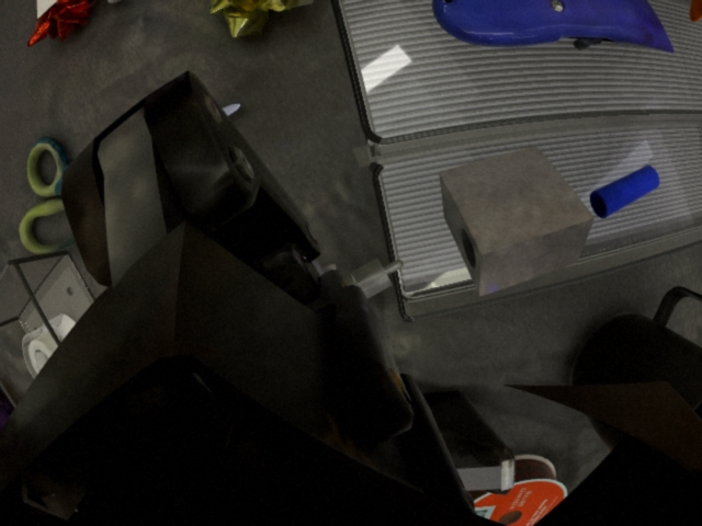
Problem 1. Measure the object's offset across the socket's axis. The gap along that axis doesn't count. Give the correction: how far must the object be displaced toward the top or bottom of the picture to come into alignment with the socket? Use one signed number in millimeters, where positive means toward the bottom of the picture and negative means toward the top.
+3 mm
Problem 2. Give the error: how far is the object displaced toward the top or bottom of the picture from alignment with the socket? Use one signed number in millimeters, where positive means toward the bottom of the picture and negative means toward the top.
-3 mm
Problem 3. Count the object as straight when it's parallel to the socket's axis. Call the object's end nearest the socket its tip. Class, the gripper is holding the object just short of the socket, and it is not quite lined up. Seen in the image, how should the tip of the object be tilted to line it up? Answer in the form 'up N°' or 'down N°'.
down 11.5°
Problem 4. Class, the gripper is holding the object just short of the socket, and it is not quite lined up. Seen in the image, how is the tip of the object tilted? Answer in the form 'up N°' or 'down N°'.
up 11.5°
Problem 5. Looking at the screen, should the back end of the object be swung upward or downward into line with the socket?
upward
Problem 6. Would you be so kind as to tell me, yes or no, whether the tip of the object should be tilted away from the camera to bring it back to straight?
No
